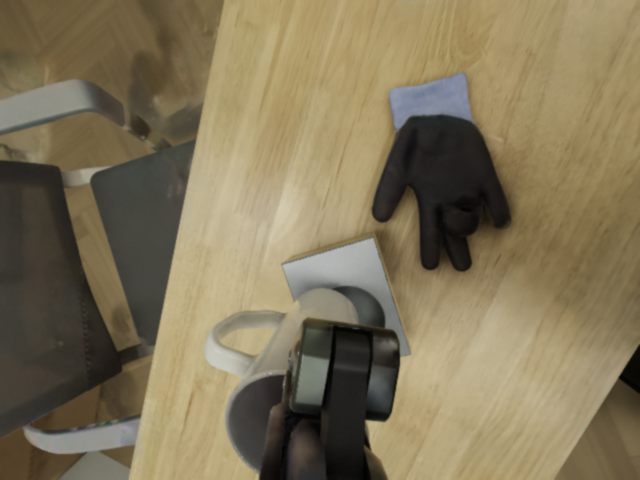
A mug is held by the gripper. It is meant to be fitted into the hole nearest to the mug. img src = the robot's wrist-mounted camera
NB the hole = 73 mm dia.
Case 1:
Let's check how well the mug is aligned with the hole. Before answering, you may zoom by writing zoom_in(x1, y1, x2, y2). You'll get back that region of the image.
zoom_in(190, 200, 410, 420)
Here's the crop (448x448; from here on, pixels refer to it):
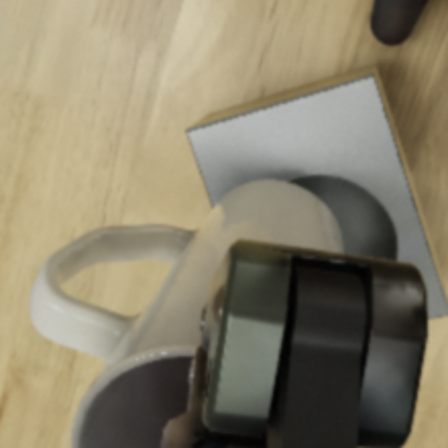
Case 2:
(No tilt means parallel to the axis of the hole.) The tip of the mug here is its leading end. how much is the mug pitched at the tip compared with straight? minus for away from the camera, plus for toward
+4°
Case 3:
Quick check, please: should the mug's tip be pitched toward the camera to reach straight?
No
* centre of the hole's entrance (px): [323, 244]
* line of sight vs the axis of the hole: 26°
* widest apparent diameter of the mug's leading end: 138 px
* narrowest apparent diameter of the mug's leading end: 121 px
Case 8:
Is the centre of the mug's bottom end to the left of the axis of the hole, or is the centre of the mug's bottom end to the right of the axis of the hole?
left
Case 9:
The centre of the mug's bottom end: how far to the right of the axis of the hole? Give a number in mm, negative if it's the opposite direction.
-23.9
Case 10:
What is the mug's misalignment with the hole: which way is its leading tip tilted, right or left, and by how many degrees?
Left, 4 degrees
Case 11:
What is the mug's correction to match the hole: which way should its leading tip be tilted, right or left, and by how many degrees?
Right, 4 degrees
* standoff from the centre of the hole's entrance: 10.9 mm
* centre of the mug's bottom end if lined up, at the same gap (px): [321, 254]
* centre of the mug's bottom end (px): [273, 242]
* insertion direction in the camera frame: [0.20, -0.15, 0.97]
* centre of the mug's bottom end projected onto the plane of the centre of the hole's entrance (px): [277, 233]
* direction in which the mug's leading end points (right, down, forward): [0.15, -0.24, 0.96]
